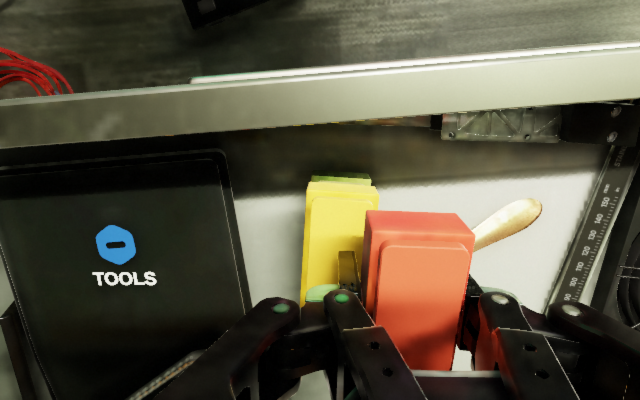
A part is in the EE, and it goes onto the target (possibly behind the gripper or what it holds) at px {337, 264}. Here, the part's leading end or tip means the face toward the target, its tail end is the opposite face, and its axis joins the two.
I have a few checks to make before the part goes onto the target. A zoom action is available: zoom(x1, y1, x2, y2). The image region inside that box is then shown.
zoom(260, 110, 550, 400)
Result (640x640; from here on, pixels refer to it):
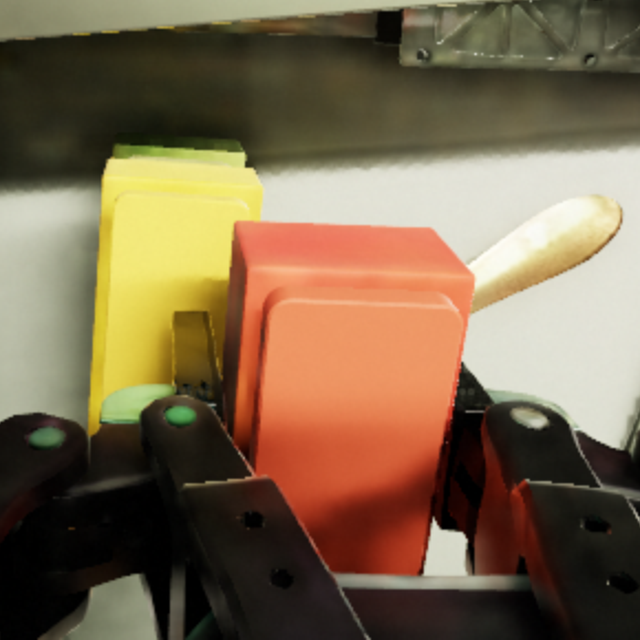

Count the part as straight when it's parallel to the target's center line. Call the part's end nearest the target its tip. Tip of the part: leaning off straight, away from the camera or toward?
Toward

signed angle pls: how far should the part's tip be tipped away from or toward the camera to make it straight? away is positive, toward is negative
+6°

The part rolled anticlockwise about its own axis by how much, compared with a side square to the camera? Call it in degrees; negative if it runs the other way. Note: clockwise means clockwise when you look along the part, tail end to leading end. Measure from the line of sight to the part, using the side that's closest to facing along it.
-22

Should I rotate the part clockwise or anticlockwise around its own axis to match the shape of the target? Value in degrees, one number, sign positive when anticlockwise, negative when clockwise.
-2
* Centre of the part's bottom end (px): (313, 397)
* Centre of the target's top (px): (171, 340)
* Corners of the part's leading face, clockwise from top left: (233, 219), (434, 226), (382, 552), (207, 545)
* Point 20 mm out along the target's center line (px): (172, 383)
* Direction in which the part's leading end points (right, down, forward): [0.02, -0.33, 0.95]
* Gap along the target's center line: 25.5 mm
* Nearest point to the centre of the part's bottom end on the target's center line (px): (172, 397)
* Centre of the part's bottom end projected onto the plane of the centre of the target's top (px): (291, 339)
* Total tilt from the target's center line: 6°
